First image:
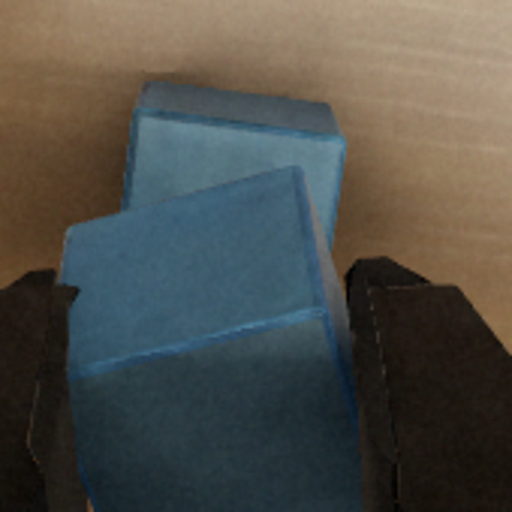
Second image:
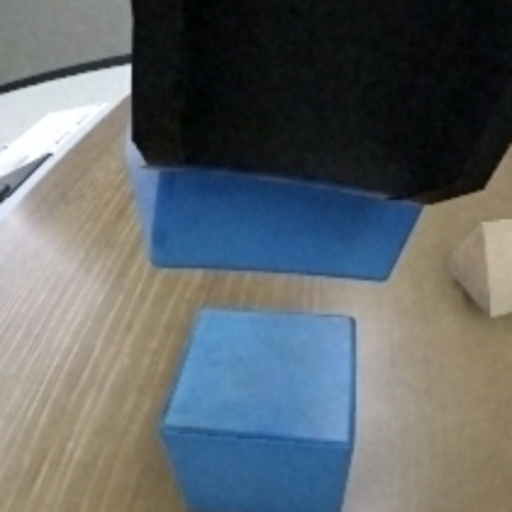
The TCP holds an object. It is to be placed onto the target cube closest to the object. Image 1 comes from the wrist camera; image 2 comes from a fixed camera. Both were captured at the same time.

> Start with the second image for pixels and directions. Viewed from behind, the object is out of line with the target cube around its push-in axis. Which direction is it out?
Counterclockwise
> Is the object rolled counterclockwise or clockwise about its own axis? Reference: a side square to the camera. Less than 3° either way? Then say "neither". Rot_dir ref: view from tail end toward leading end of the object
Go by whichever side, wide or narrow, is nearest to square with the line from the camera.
Counterclockwise
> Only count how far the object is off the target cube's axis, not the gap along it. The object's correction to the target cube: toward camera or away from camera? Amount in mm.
Away from camera, 1.5 mm.
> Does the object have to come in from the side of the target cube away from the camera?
No
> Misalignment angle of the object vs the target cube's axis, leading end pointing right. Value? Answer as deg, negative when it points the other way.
-19
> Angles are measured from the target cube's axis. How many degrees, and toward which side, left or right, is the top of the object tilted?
19 degrees, right
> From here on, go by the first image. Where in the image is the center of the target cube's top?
(227, 230)
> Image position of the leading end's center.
(215, 290)
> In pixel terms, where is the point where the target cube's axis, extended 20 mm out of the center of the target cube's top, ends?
(228, 268)
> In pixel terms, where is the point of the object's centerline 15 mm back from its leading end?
(216, 371)
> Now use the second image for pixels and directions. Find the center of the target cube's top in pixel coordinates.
(265, 365)
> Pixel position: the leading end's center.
(245, 206)
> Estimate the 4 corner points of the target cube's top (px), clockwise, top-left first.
(196, 305), (357, 311), (355, 448), (154, 431)
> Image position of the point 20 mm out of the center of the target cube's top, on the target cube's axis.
(255, 267)
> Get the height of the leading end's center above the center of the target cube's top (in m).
0.0306
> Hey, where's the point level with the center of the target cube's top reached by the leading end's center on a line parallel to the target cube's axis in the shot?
(263, 372)
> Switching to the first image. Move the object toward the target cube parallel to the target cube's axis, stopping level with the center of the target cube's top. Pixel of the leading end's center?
(216, 228)
